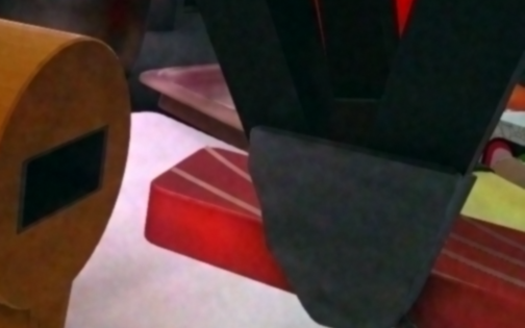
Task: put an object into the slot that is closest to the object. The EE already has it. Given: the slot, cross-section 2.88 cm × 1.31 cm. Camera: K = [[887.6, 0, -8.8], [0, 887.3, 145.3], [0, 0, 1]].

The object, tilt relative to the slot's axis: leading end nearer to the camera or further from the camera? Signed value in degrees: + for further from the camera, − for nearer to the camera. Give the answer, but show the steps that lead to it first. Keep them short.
If it were straight, the object would be seen about 69° from end-on
It's seen about 70° from end-on
Its rear end leans 70 - 69 = 1° further from the camera, so its leading end points nearer to the camera
Answer: -1
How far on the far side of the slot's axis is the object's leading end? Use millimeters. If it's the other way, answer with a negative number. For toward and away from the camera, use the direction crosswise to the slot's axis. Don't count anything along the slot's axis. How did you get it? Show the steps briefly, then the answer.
Leading end at [172, 188], slot at [65, 176]
Gap along the axis ≈ 21.6 mm
Pushed straight in, it lands at [71, 159]
Its miss has a component of 0.9 px further from the camera
Scale that way ≈ 2.36 px/mm
Offset = 0.9 / 2.36 = 0.4 mm
Answer: +0.4
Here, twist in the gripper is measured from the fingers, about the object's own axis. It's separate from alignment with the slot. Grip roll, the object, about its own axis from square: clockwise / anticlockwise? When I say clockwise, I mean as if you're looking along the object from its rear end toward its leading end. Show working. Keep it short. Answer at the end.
Across its leading end, its midline runs from [169, 215] to [176, 162]
Square in the fingers, that would run from [168, 215] to [177, 161]
So it's rolled about 2° anticlockwise
Answer: anticlockwise
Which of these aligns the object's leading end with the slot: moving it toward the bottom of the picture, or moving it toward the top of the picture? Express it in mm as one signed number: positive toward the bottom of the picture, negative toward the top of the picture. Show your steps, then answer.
Leading end at [172, 188], slot at [65, 176]
Gap along the axis ≈ 21.6 mm
Pushed straight in, it lands at [71, 159]
Its miss has a component of 17.9 px toward the top of the picture
Scale that way ≈ 5.11 px/mm
Offset = 17.9 / 5.11 = 3.5 mm
Answer: +3.5
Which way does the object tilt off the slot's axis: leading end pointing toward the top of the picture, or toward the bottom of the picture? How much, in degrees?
1° up
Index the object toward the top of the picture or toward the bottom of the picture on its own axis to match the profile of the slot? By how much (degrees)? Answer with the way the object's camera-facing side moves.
3° up
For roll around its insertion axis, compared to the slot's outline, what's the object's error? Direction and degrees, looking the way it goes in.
Counterclockwise 3°
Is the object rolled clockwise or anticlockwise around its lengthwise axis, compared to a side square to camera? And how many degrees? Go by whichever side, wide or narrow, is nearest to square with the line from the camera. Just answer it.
25° anticlockwise
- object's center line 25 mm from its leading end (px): [309, 231]
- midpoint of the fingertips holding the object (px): [361, 289]
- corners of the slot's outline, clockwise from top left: [27, 162], [104, 129], [98, 188], [21, 228]
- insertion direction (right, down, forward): [-0.81, -0.24, 0.54]
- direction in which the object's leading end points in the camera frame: [-0.81, -0.26, 0.53]
